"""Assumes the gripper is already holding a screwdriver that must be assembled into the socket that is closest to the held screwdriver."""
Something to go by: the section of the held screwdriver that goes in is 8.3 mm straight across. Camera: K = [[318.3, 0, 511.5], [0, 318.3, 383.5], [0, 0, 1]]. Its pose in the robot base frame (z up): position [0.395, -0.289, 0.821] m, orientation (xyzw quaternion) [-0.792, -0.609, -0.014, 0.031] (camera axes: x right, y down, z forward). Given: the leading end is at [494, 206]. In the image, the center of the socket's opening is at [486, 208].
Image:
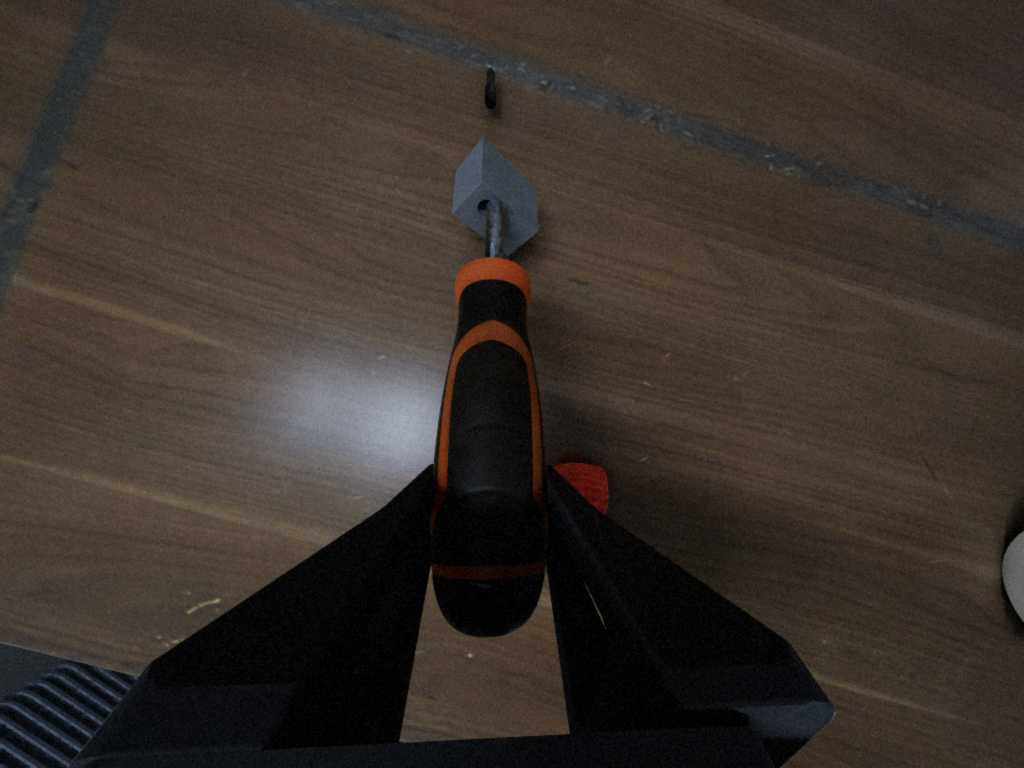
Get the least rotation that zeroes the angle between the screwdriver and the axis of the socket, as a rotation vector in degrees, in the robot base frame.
[0, 0, 0]
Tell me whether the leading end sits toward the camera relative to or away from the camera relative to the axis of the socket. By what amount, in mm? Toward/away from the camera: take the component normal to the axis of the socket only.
Toward, 4 mm
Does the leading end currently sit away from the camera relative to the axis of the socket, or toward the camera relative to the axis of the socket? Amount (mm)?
Toward, 4 mm
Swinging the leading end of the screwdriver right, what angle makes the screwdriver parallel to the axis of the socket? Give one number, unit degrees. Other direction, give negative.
0
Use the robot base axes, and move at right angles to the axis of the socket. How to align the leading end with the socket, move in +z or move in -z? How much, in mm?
-z, 4 mm
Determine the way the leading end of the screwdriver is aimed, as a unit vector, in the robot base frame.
[-0.89, 0.25, -0.38]
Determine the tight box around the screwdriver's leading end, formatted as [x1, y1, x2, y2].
[486, 198, 503, 214]
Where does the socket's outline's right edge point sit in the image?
[496, 209]
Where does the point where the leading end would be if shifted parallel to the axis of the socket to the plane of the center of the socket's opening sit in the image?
[494, 201]
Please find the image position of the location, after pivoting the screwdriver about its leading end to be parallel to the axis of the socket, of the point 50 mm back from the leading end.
[493, 286]
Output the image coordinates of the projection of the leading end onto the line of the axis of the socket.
[486, 214]
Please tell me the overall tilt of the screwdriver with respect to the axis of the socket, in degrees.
0°
